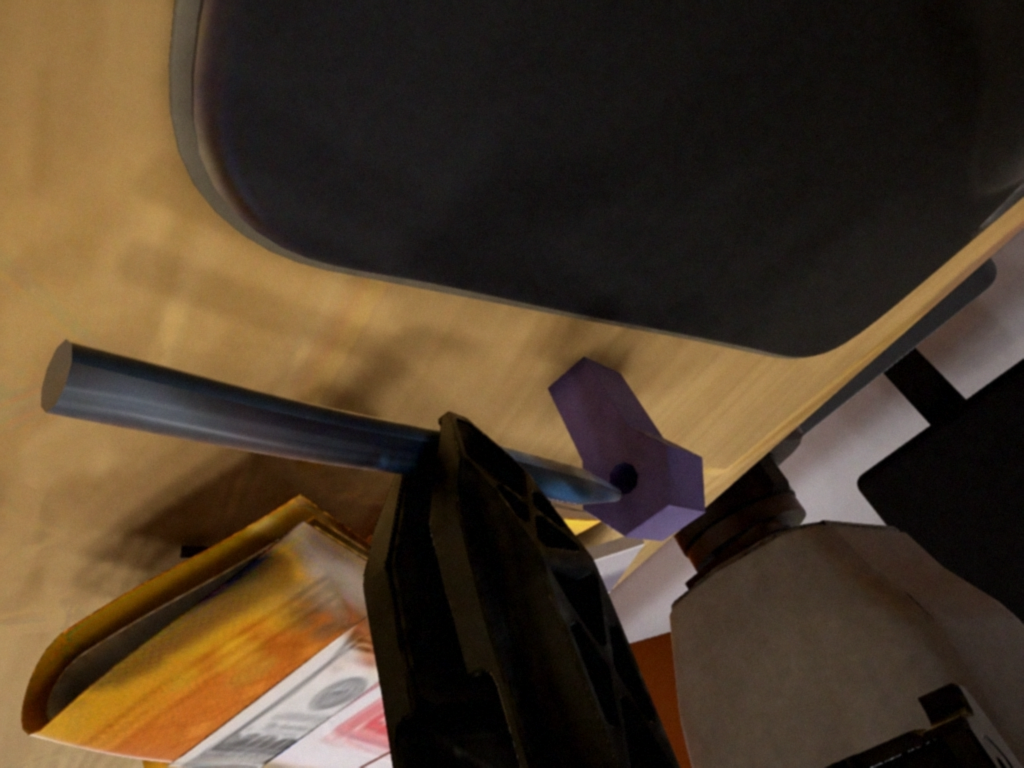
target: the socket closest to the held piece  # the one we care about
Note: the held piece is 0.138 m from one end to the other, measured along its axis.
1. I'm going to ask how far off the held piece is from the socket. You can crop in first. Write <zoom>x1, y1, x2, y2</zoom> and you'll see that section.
<zoom>540, 450, 650, 560</zoom>
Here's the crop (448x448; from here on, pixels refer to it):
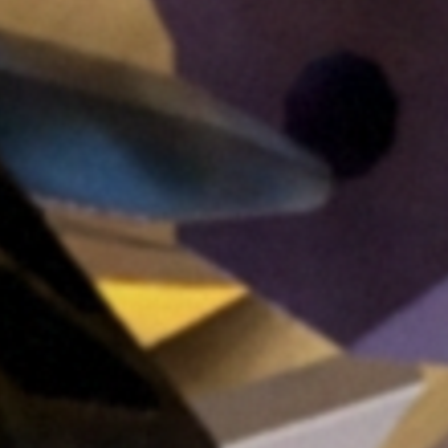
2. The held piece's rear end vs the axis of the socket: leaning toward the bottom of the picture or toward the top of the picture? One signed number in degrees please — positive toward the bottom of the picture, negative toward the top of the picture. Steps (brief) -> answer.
Leading end at (307, 180)
20 mm back along its center line: (139, 147)
If it were straight, that would be at (144, 148)
The difference has a component of 0.0 px toward the bottom of the picture
At about 15.86 px/mm, that's 0.0 / 15.86 = 0.0 mm
Its rear end leans asin(0.0 / 20) = 0° that way
Final answer: 0
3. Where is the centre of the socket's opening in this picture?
(339, 116)
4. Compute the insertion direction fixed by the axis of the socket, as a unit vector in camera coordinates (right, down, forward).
[0.63, 0.22, 0.74]
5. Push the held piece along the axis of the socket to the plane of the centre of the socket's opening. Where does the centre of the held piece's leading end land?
(326, 184)
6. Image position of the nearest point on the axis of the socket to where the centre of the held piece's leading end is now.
(321, 112)
